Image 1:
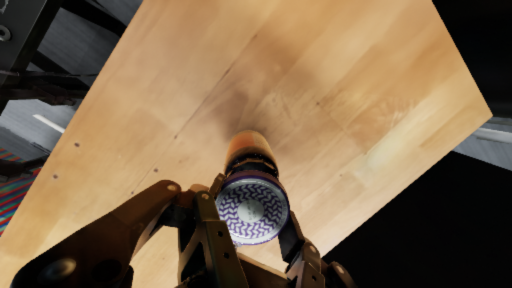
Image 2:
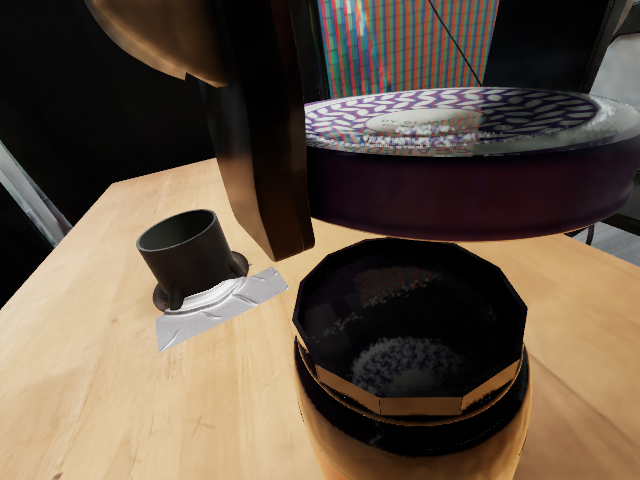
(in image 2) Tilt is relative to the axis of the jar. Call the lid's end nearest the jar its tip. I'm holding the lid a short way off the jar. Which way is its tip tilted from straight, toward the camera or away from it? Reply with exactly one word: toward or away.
toward
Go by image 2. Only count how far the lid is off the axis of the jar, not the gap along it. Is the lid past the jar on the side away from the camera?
Yes
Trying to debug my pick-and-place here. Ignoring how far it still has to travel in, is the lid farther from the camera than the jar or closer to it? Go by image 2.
Farther
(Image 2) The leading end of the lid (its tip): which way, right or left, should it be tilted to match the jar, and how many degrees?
Right, 6°
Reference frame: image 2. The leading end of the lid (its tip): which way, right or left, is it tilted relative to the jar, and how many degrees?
Left, 6°
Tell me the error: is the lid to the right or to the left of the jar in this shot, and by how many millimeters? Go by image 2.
To the right, 4.8 millimeters
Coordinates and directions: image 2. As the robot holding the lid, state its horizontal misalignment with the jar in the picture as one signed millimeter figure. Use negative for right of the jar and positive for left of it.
-4.8 mm
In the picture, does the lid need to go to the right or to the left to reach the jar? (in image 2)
It needs to go to the left.
